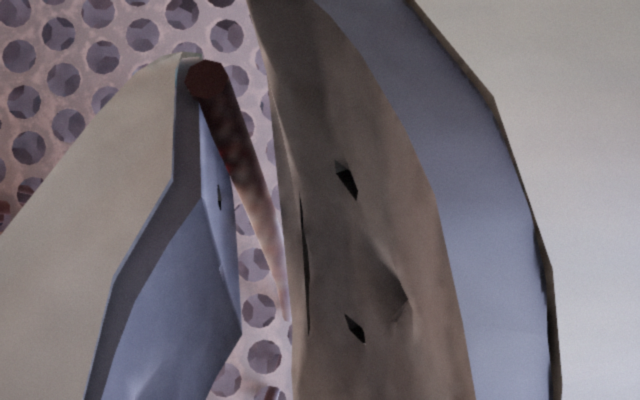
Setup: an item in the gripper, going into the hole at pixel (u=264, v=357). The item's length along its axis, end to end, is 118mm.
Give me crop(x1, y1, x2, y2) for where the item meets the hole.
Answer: crop(160, 180, 380, 400)
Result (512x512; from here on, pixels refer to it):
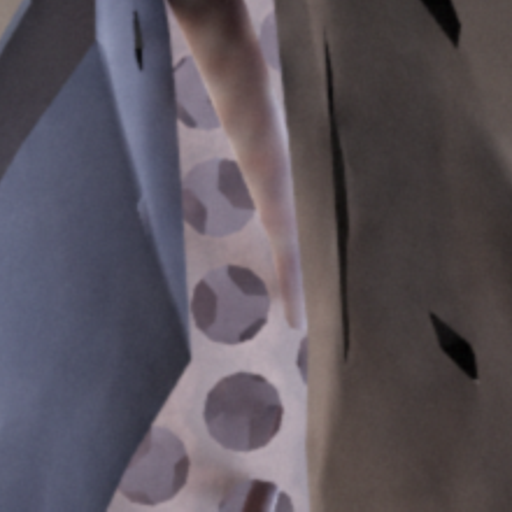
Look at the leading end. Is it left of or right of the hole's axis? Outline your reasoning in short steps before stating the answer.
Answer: Leading end at [300, 315], hole at [243, 411]
Gap along the axis ≈ 4.8 mm
Pushed straight in, it lands at [302, 309]
Its miss has a component of 59.2 px right
Scale that way ≈ 9.94 px/mm
Offset = 59.2 / 9.94 = 6.0 mm
Final answer: right
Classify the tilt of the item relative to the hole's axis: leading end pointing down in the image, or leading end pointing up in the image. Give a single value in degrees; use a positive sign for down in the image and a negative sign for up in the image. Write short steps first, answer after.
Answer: Leading end at [300, 315]
50 mm back along its center line: [264, 213]
If it were straight, that would be at [264, 414]
The difference has a component of 197.5 px up in the image
At about 14.67 px/mm, that's 197.5 / 14.67 = 13.5 mm
Its back end leans asin(13.5 / 50) = 16° that way, so its leading end points down in the image
Final answer: +16
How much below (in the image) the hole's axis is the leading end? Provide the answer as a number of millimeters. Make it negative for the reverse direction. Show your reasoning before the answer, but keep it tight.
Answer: Leading end at [300, 315], hole at [243, 411]
Gap along the axis ≈ 4.8 mm
Pushed straight in, it lands at [302, 309]
Its miss has a component of 102.5 px up in the image
Scale that way ≈ 9.99 px/mm
Offset = 102.5 / 9.99 = 10.3 mm
Final answer: -10.3
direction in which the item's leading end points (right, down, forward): [0.01, 0.30, 0.96]
